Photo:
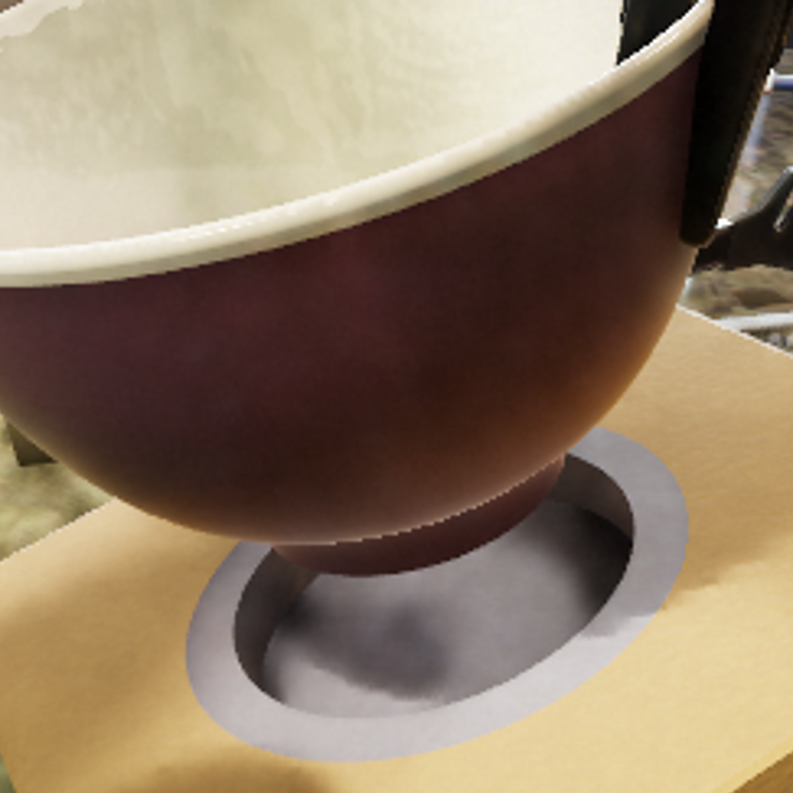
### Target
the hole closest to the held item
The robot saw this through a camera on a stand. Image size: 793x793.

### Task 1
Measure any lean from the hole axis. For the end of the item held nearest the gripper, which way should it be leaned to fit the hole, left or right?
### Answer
left
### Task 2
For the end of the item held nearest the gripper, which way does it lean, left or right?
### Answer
right
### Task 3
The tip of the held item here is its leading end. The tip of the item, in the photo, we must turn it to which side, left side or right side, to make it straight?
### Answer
right
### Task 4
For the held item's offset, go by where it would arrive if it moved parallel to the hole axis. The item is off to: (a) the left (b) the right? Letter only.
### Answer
b
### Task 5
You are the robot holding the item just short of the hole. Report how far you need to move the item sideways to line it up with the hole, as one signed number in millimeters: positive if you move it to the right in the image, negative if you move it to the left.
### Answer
-2.8 mm
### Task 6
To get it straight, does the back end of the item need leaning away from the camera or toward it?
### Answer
Away from the camera
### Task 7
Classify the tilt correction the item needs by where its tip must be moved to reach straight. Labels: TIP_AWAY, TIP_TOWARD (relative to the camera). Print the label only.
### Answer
TIP_TOWARD
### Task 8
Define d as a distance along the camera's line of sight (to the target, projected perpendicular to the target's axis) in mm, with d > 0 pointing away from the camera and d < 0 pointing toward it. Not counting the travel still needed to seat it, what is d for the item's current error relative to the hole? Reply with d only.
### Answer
6.5
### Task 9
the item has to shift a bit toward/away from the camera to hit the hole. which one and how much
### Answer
toward, 6.5 mm
